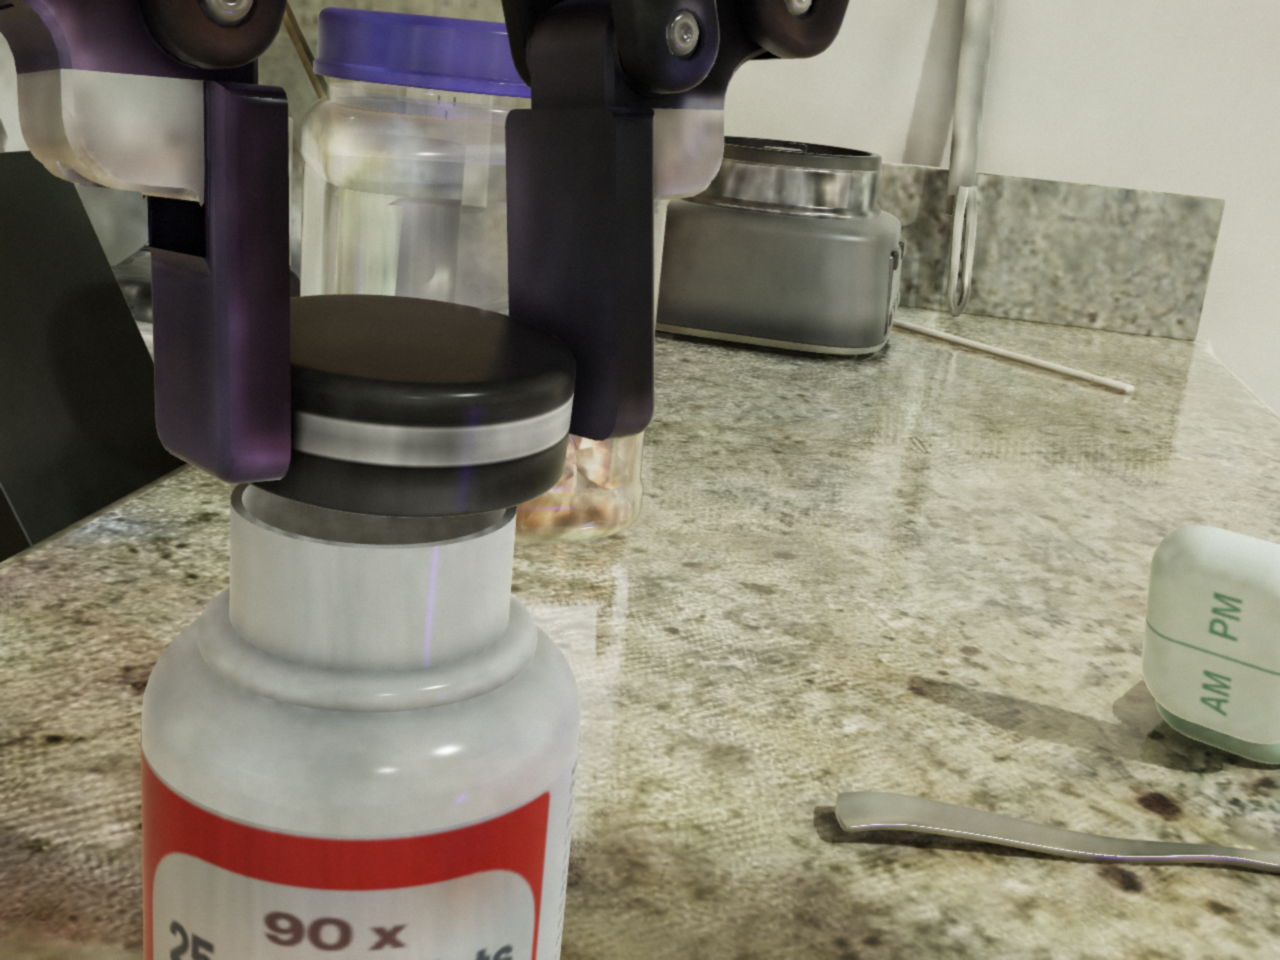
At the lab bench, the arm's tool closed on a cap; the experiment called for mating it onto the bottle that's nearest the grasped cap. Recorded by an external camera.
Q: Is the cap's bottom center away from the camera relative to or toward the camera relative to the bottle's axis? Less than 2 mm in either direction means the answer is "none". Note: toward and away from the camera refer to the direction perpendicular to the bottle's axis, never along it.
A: away
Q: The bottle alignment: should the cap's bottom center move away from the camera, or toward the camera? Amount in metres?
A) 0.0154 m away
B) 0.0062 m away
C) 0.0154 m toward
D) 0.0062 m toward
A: D
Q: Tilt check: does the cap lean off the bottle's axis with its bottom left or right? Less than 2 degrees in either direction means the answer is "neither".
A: neither
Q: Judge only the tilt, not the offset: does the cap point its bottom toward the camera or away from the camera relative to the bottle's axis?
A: away
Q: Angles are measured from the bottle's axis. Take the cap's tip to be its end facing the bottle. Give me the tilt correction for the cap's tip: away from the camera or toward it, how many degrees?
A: Toward the camera, 3°
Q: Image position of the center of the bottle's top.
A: (376, 498)
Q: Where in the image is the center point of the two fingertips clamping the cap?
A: (419, 451)
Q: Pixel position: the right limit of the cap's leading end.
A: (563, 464)
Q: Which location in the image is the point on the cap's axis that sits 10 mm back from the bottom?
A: (399, 371)
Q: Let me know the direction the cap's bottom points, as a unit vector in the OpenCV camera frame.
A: [-0.12, 0.93, 0.34]
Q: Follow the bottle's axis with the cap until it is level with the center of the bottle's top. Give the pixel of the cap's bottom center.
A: (392, 482)
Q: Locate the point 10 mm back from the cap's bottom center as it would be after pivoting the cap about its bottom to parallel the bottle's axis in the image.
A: (396, 370)
